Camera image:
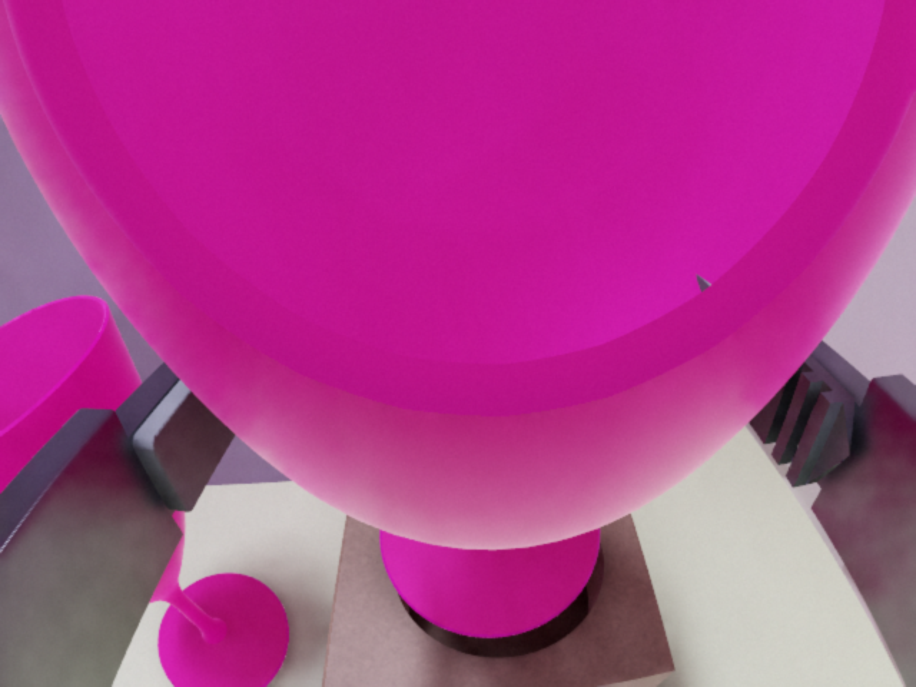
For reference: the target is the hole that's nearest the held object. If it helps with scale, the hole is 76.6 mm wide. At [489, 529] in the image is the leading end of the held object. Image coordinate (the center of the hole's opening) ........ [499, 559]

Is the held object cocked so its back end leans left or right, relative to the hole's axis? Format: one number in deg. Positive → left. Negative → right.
-1

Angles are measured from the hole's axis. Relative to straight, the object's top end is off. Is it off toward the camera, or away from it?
toward

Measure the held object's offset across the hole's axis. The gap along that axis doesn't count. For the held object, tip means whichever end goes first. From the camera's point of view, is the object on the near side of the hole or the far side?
The far side.

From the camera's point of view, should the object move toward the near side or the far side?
Toward the near side.

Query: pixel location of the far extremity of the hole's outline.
[497, 479]

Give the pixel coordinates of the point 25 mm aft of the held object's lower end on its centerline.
[489, 504]

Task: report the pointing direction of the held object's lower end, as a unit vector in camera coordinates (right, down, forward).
[0.06, 0.65, 0.76]

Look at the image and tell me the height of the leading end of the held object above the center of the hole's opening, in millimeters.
15.8 mm

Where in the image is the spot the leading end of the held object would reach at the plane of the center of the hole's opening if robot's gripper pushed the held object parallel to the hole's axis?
[490, 551]

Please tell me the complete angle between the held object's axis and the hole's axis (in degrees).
15°

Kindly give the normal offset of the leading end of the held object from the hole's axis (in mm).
4.6 mm
